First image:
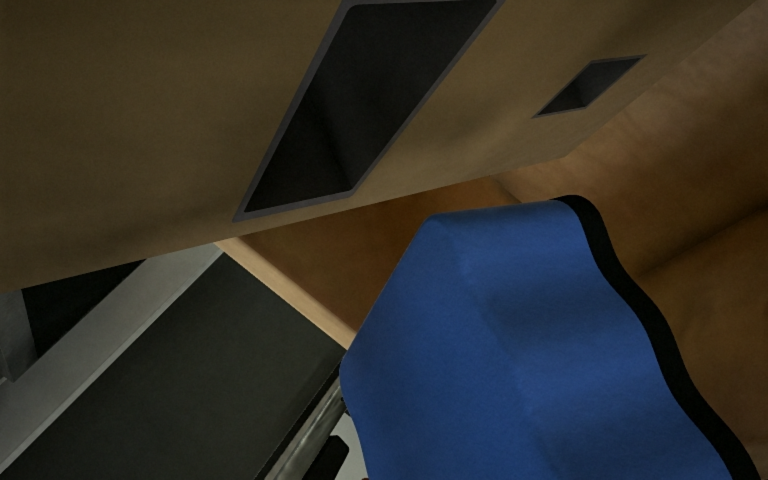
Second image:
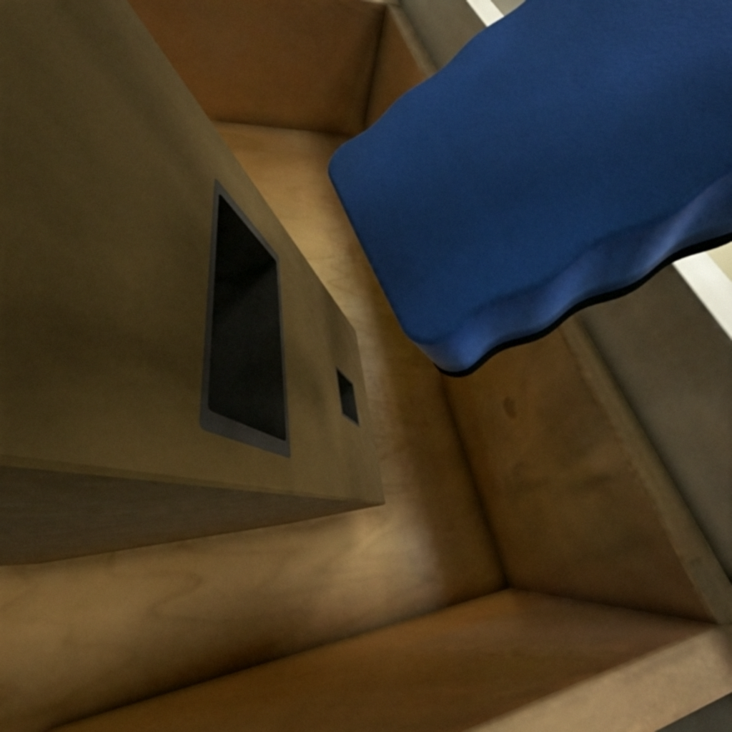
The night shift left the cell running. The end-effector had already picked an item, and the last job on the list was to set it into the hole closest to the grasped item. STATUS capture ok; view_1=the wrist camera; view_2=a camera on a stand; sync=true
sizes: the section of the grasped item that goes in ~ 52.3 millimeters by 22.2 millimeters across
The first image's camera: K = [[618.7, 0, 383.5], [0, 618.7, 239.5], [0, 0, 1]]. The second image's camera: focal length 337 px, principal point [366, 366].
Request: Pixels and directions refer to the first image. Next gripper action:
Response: Swing the item's back end 3° right and 14° to the far side, pivoting on its leading end. Turn it 4° clockwise, as seen from its back end. Then push it straight in.
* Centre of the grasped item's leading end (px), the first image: [435, 287]
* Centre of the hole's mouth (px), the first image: [351, 122]
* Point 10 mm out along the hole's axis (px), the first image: [376, 172]
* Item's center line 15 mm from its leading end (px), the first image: [473, 376]
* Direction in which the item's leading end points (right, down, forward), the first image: [-0.33, -0.82, 0.47]
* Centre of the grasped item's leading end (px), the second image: [380, 272]
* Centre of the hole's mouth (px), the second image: [252, 314]
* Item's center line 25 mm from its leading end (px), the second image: [489, 200]
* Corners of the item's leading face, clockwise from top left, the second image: [320, 166], [365, 228], [440, 378], [405, 347]
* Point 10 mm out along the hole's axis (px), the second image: [290, 301]
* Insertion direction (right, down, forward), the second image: [-0.94, 0.27, 0.21]
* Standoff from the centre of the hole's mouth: 31 mm
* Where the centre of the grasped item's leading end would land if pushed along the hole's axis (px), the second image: [253, 316]
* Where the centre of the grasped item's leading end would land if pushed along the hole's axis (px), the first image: [354, 122]
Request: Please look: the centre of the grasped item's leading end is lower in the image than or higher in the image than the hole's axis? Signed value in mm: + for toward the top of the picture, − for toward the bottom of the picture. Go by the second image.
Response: 0
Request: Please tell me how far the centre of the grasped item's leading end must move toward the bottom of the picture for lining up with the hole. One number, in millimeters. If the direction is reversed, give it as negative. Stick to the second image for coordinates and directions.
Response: 0
